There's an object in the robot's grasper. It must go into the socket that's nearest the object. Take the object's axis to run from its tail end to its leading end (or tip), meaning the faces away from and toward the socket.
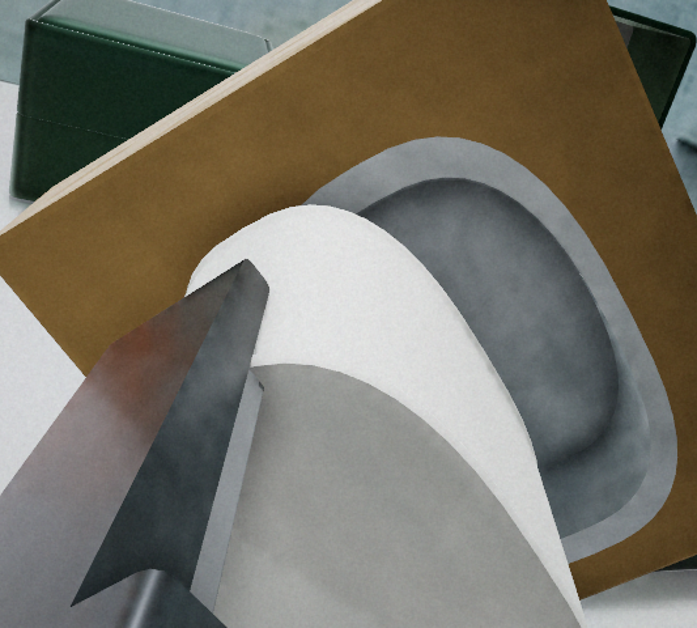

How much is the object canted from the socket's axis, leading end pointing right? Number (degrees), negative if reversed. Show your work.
Leading end at (372, 407)
30 mm back along its center line: (375, 542)
If it were straight, that would be at (371, 540)
The difference has a component of 3.8 px right
At about 8.12 px/mm, that's 3.8 / 8.12 = 0.5 mm
Its tail end leans asin(0.5 / 30) = 1° that way, so its leading end points left
=> -1

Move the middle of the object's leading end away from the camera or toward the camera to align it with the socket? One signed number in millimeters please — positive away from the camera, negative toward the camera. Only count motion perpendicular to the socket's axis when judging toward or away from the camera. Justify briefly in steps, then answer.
Leading end at (372, 407), socket at (486, 384)
Gap along the axis ≈ 13.4 mm
Pushed straight in, it lands at (372, 364)
Its miss has a component of 31.7 px toward the camera
Scale that way ≈ 5.02 px/mm
Offset = 31.7 / 5.02 = 6.3 mm
=> +6.3
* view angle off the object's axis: 33 degrees
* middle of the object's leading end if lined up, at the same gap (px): (497, 428)
